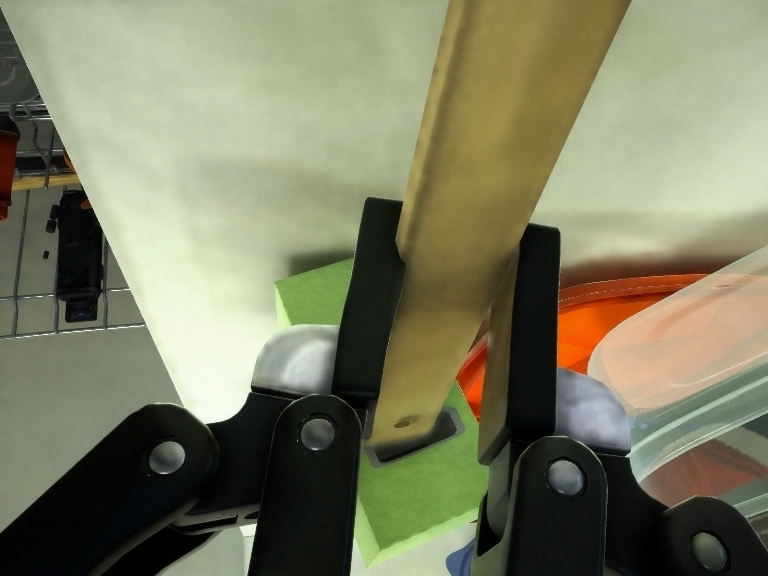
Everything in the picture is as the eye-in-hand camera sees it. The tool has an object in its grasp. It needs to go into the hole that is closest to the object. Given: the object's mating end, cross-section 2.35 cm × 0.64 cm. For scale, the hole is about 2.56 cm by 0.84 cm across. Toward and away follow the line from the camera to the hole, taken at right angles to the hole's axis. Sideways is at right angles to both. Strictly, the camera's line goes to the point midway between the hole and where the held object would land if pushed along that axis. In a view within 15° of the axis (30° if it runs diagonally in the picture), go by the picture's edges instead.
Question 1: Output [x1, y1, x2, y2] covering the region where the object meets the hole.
[300, 270, 560, 530]
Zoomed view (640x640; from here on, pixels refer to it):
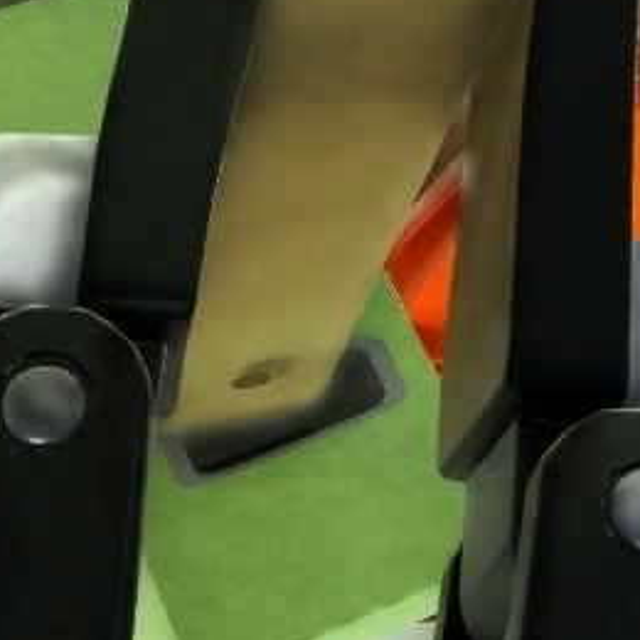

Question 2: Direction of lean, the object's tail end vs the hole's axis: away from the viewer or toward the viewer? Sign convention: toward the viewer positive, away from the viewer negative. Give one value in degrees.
-1

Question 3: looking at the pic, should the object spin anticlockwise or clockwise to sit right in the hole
anticlockwise

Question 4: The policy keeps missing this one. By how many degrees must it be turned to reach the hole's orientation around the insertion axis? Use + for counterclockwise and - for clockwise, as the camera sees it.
12°
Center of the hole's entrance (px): (282, 408)
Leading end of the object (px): (219, 401)
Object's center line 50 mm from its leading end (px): (279, 229)
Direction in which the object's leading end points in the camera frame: [-0.10, 0.51, 0.85]
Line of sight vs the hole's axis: 19°
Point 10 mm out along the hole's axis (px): (295, 383)

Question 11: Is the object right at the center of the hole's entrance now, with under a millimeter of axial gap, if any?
Yes
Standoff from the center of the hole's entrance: 0 mm
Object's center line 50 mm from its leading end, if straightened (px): (280, 241)
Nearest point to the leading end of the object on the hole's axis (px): (282, 407)
